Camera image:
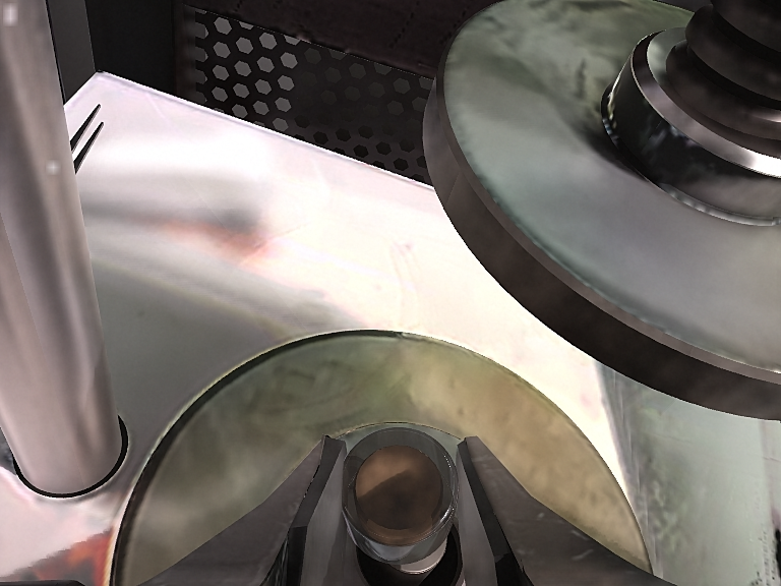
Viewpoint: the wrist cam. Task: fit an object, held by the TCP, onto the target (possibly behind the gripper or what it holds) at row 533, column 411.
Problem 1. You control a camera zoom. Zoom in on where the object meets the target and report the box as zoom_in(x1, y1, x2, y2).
zoom_in(300, 386, 500, 586)
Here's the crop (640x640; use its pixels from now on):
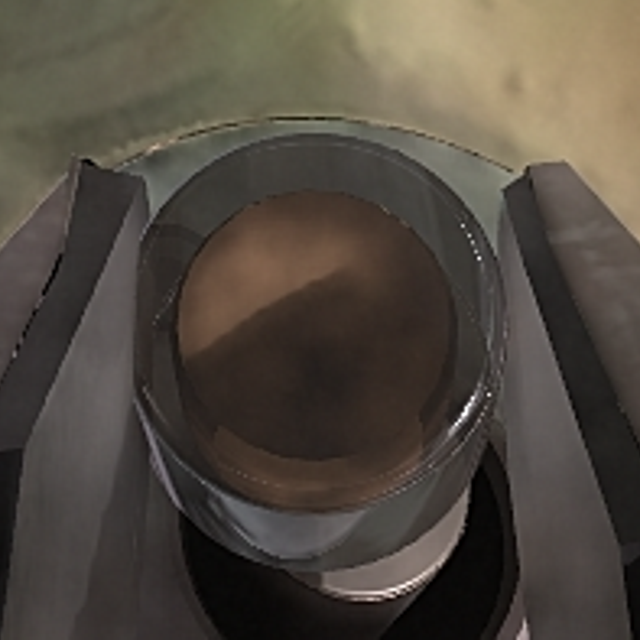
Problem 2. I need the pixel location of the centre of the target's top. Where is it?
(355, 473)
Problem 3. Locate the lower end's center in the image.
(315, 386)
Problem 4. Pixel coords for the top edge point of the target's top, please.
(352, 353)
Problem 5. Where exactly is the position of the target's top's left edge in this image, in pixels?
(234, 464)
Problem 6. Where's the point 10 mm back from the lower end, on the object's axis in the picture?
(314, 342)
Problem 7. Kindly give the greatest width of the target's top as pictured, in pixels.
253
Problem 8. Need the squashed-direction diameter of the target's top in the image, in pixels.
228
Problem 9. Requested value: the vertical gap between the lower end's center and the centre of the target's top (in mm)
17
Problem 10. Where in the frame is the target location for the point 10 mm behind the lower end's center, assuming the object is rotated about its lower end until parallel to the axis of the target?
(349, 331)
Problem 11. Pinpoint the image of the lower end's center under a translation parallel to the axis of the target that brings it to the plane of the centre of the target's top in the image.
(265, 466)
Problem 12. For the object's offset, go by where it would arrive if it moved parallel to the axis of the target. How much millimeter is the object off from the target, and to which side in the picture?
7 mm to the left
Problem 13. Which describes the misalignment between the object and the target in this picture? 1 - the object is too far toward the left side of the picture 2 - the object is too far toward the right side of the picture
1
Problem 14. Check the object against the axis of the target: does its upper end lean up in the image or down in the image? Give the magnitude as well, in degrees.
4.7° down
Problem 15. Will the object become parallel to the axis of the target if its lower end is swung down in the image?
Yes
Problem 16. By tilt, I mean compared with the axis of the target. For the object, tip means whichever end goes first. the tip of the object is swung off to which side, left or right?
right
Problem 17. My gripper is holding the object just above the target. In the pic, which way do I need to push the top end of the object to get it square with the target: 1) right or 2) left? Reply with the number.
1
